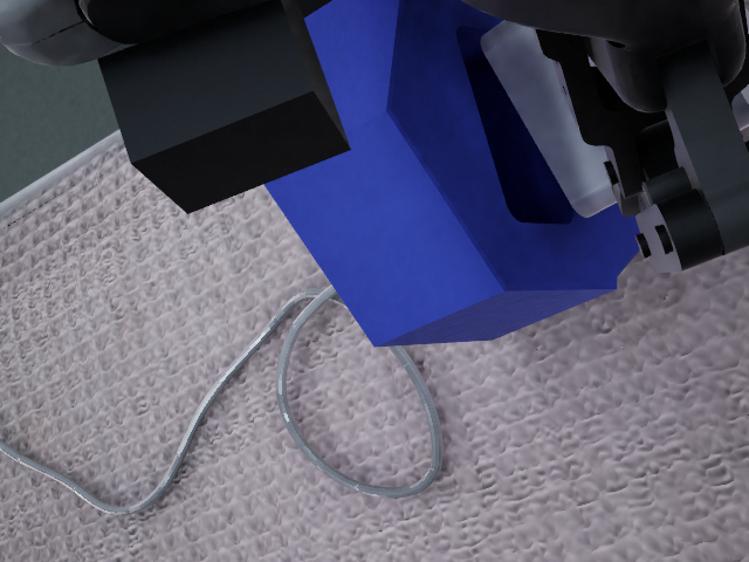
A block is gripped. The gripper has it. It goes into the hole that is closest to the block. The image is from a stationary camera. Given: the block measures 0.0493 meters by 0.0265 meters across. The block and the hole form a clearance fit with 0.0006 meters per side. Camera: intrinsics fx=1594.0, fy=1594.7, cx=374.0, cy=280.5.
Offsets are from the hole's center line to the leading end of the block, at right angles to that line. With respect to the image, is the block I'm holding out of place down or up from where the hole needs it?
down
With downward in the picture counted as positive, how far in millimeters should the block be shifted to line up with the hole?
-2.7 mm
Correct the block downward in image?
No
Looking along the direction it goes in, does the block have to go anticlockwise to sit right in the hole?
No
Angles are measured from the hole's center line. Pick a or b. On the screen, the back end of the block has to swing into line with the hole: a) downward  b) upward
a
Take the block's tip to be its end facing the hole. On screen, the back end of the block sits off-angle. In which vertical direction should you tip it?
Down
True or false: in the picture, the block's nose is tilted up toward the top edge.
False
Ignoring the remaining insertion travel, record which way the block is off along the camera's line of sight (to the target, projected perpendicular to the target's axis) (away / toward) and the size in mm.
Away, 2.5 mm
